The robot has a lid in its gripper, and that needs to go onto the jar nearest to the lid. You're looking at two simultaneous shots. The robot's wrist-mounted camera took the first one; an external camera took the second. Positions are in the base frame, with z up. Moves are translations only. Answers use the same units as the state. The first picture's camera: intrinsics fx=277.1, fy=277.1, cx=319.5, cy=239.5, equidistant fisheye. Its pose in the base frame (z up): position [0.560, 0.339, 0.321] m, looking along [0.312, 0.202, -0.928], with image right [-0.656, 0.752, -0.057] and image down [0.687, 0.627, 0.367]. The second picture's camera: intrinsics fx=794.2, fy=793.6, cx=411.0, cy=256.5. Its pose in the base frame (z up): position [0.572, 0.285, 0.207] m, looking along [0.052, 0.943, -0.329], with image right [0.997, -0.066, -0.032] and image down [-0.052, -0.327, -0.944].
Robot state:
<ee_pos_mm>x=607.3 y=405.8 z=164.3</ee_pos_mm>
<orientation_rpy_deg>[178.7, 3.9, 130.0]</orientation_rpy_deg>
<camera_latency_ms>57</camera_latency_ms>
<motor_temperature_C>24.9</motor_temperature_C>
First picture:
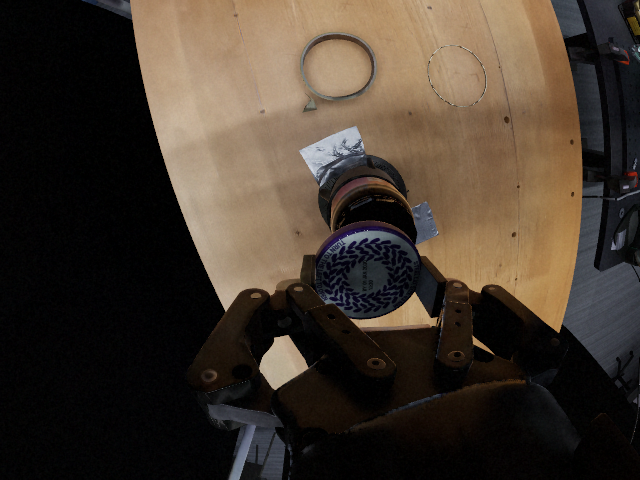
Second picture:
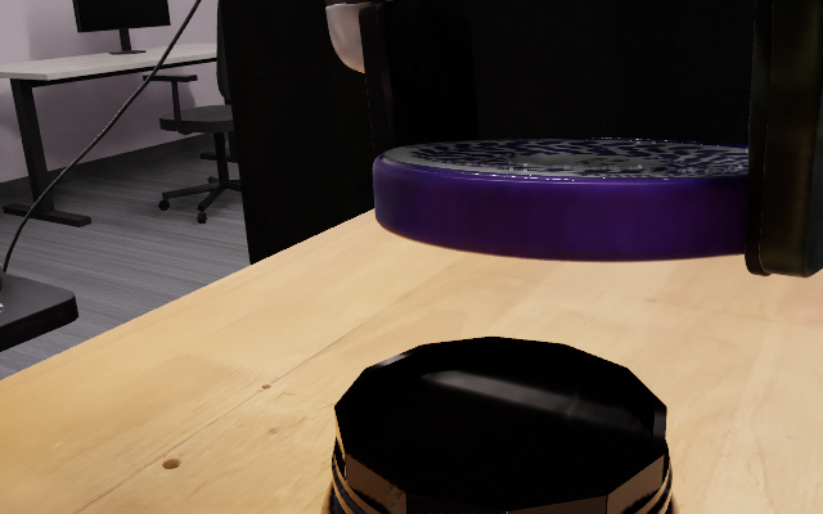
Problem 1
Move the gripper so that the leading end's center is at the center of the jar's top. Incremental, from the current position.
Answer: x=-12.0 y=5.5 z=-36.8
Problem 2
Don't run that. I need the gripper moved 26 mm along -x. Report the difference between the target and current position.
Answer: x=-26.0 y=0.0 z=0.0
